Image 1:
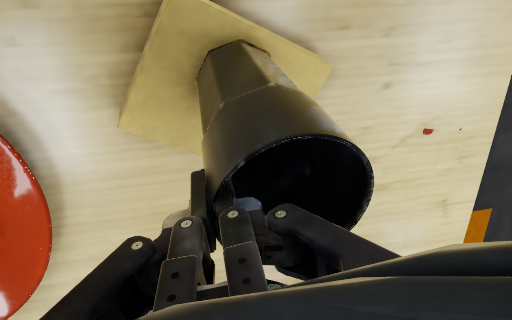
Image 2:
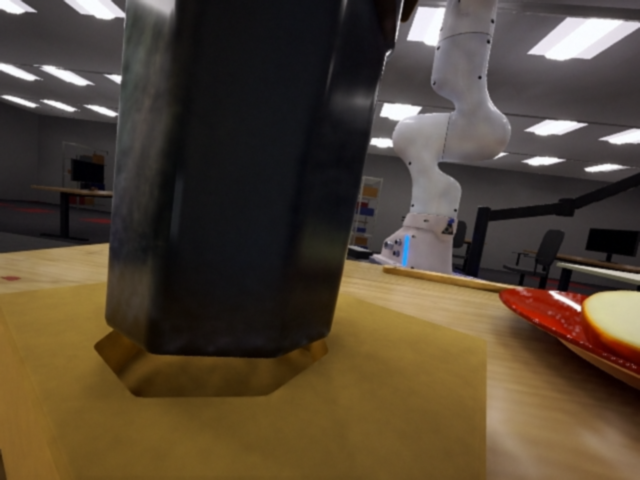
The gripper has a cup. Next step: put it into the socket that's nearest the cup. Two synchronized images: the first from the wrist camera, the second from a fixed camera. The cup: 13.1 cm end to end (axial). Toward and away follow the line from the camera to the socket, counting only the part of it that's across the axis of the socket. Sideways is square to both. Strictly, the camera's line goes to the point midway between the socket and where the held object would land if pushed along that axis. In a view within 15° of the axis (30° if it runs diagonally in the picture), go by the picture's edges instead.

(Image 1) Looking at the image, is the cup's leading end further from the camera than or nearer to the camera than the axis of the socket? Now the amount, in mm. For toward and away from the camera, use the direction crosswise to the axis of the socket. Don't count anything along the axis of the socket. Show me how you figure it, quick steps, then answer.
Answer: Image 1: leading end at [235, 79], socket at [237, 81]
Image 2: leading end at [232, 319], socket at [229, 328]
Let g be the gap along the axis, d the offset away from image 1's camera, and s the offset to the right in image 1
s ≈ -0.4 mm
In image 1 it looks -2.2 mm out along the axis: 0.35 g + 0.93 d = -2.2
In image 2 it looks 2.2 mm out along the axis: 0.9 g + 0.43 d - 0.03 s = 2.2
Solving: g = 4.3 mm, d = -4.0 mm
So: Nearer, 4.0 mm
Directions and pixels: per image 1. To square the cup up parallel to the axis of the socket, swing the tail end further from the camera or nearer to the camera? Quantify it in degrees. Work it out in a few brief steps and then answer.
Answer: If it were straight, the cup would be seen about 20° from end-on
It's seen about 28° from end-on
Its tail end leans 28 - 20 = 8° further from the camera, so its leading end points nearer to the camera
So: Nearer, 8°
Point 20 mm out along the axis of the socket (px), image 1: [243, 91]
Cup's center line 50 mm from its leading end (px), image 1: [252, 115]
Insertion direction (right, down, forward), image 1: [-0.22, -0.47, 0.86]
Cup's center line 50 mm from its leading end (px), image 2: [257, 143]
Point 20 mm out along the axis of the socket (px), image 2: [236, 260]
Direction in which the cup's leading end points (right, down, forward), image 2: [-0.13, 0.99, -0.05]
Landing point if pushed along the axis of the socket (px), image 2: [230, 334]
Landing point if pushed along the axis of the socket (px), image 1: [234, 77]
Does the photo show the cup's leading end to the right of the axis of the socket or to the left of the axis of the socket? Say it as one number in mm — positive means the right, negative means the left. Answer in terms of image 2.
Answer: 0.7
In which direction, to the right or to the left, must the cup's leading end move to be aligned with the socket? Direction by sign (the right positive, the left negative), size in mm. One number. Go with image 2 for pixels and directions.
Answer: -0.7
